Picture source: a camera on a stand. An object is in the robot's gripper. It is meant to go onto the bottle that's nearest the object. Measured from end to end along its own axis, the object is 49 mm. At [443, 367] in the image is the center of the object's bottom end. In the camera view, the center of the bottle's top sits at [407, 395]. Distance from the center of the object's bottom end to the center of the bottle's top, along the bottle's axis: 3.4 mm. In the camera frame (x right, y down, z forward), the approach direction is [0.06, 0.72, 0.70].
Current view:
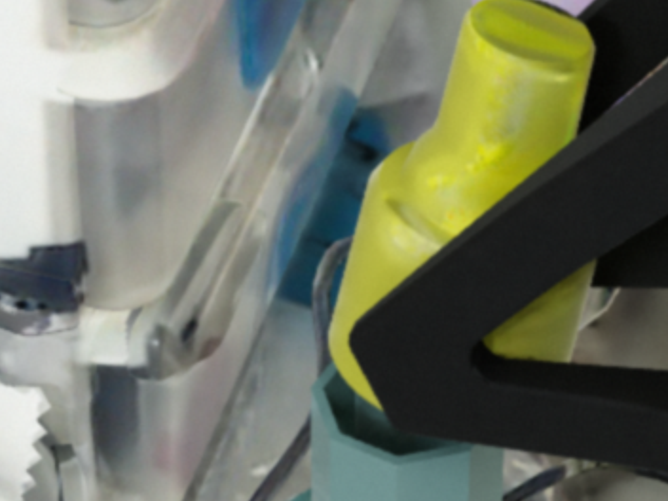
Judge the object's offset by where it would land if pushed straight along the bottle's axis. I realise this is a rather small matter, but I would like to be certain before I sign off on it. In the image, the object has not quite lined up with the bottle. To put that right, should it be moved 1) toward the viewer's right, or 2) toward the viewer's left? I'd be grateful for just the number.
2

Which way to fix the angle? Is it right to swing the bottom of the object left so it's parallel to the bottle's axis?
no

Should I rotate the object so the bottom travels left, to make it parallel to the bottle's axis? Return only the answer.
no

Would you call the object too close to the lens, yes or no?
No

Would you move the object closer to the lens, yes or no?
Yes

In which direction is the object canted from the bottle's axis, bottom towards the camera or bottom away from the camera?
towards

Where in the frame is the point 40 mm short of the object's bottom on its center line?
[516, 93]

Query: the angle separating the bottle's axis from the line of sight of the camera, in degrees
45°

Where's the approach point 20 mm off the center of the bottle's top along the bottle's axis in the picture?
[409, 275]

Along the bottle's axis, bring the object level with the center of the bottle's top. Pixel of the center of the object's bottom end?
[443, 386]

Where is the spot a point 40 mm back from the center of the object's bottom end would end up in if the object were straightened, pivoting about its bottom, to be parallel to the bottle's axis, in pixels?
[450, 117]

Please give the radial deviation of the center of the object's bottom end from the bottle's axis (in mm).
4.6 mm
